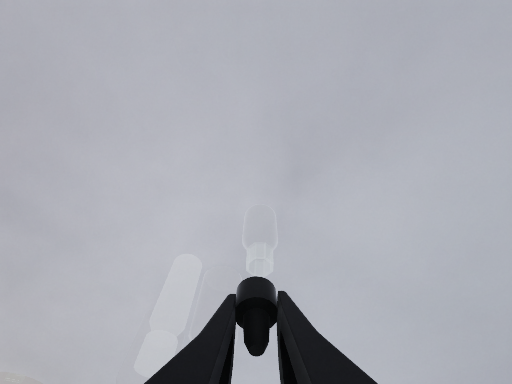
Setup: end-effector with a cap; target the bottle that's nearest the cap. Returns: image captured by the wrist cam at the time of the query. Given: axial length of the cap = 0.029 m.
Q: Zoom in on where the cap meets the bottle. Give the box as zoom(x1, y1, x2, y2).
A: zoom(150, 204, 330, 384)
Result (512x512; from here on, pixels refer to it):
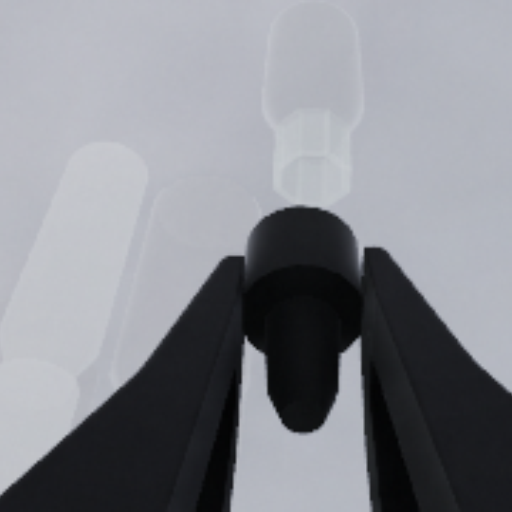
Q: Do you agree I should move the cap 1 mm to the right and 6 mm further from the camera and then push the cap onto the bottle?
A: Not yet. That move goes the wrong way. Swing the cap's tail end 10° further from the camera, pivoting on its leading end. Shift the cap 1 mm to the right and 6 mm nearer to the camera. Then slide it straight on.
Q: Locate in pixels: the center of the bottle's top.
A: [311, 179]
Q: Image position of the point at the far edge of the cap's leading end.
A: [301, 298]
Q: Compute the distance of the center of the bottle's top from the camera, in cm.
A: 12.8 cm
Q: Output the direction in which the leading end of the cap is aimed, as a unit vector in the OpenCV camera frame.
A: [0.01, -0.32, 0.95]
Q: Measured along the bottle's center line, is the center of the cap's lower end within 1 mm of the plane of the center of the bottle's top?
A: no
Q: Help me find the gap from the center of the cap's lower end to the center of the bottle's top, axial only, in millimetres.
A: 10
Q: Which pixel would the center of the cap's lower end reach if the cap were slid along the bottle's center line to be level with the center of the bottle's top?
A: [302, 204]
